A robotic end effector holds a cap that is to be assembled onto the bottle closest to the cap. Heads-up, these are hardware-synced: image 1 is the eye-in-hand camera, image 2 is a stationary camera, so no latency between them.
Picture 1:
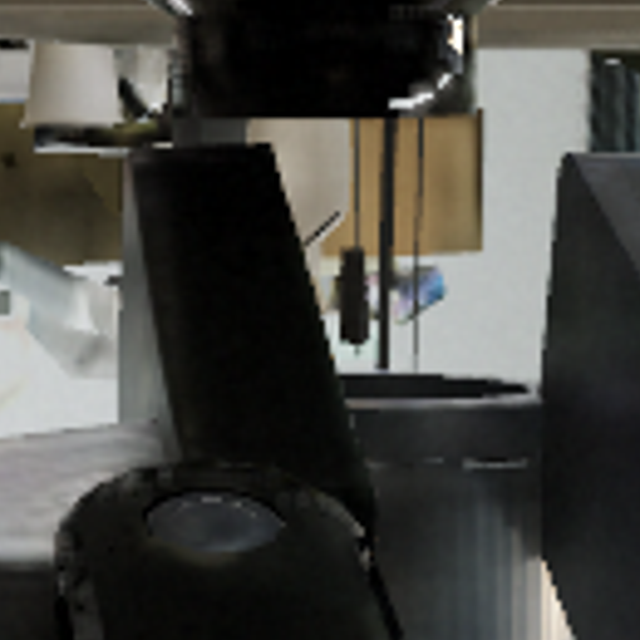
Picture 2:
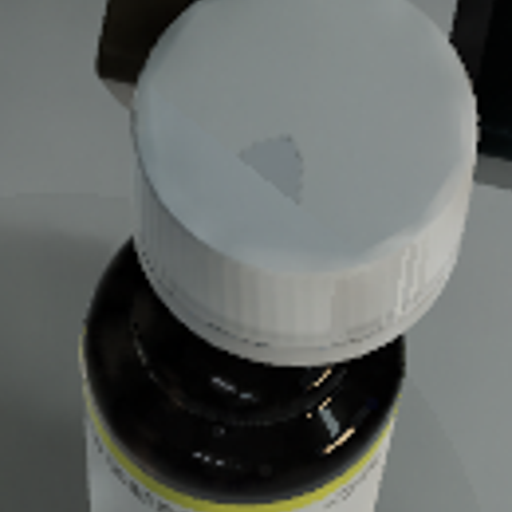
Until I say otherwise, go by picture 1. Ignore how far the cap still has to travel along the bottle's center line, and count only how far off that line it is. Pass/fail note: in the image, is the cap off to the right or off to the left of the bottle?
Off to the right
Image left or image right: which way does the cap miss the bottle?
Image right
